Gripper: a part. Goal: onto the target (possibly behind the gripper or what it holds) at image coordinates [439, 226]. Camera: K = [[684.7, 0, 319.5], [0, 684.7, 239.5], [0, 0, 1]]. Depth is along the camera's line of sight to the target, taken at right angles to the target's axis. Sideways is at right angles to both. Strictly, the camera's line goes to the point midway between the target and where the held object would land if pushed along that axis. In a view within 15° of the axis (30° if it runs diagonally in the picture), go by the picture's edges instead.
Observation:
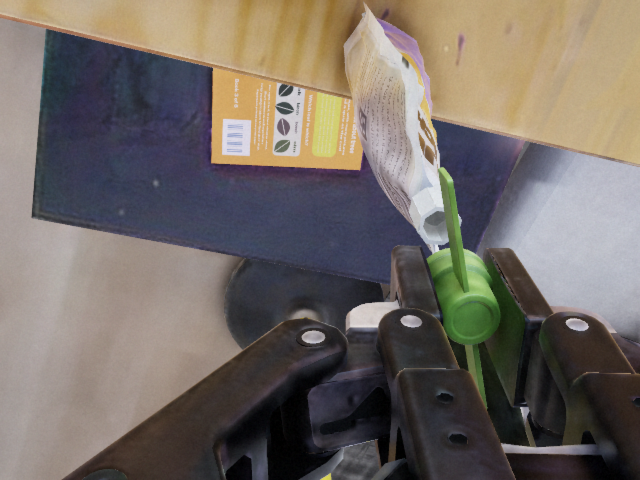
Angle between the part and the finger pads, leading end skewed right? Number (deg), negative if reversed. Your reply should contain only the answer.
-5
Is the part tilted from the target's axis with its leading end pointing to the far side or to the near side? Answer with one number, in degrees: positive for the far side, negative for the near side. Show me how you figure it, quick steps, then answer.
If it were straight, the part would be seen about 37° from end-on
It's seen about 30° from end-on
Its rear end leans 37 - 30 = 7° to the near side, so its leading end points to the far side
Answer: 7
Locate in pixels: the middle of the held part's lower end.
(450, 280)
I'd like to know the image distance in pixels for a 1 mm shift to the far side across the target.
3.1
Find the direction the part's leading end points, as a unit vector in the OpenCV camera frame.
[-0.07, -0.39, 0.92]
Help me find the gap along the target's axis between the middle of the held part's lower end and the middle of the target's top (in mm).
25.2
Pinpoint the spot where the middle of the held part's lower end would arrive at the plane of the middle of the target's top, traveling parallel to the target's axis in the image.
(428, 230)
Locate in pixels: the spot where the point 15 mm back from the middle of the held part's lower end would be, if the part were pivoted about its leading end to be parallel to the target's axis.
(466, 317)
